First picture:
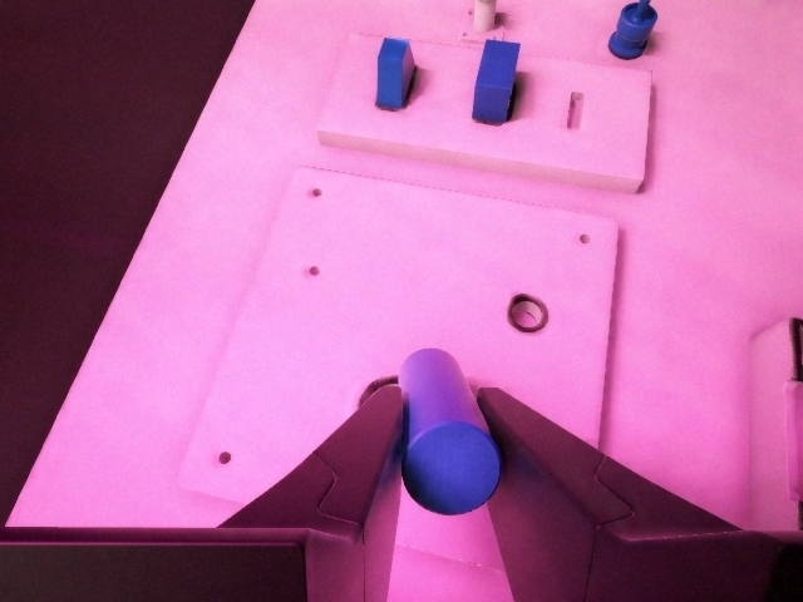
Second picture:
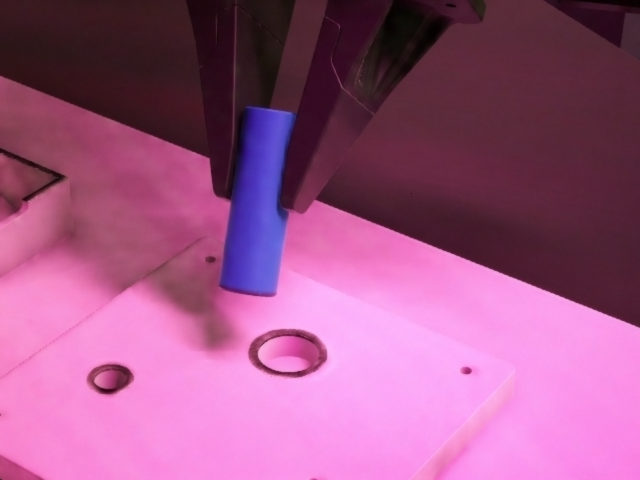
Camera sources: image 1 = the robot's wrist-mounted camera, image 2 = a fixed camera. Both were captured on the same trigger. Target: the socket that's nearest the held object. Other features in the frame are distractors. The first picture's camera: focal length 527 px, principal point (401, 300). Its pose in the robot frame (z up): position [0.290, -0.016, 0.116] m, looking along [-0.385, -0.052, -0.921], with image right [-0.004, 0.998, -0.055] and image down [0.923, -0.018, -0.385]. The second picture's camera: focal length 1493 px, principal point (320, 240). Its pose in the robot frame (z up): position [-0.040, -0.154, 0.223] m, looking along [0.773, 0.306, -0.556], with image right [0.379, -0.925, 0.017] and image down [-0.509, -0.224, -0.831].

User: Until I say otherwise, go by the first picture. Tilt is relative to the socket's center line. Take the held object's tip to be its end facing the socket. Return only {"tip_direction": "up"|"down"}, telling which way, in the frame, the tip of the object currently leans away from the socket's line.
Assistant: {"tip_direction": "up"}
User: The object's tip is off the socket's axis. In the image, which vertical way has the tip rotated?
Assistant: Up
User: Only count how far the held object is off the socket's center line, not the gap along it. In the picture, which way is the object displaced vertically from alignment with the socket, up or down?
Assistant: Up
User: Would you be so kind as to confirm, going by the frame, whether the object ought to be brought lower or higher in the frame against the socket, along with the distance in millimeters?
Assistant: Lower, 4.4 mm
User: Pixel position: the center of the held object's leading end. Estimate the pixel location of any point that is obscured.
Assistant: (430, 378)
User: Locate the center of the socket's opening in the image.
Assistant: (394, 412)
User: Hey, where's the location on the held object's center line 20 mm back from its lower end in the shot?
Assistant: (436, 406)
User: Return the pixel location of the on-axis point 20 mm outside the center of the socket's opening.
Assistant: (389, 397)
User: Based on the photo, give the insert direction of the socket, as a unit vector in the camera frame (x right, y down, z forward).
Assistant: [0.06, 0.38, 0.92]
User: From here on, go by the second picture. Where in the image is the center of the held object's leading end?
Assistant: (247, 292)
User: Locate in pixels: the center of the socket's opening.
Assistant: (288, 352)
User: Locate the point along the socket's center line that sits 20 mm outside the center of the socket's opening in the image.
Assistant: (288, 294)
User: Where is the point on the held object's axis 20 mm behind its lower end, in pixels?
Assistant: (258, 219)
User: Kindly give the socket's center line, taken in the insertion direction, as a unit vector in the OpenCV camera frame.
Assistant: [-0.02, 0.83, 0.56]
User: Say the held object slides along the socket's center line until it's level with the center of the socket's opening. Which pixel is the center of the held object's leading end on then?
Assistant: (248, 352)
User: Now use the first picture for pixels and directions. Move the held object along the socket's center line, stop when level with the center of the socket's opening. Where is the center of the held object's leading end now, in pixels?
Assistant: (430, 396)
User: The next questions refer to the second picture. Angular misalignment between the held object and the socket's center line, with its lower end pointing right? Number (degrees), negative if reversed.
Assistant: -9
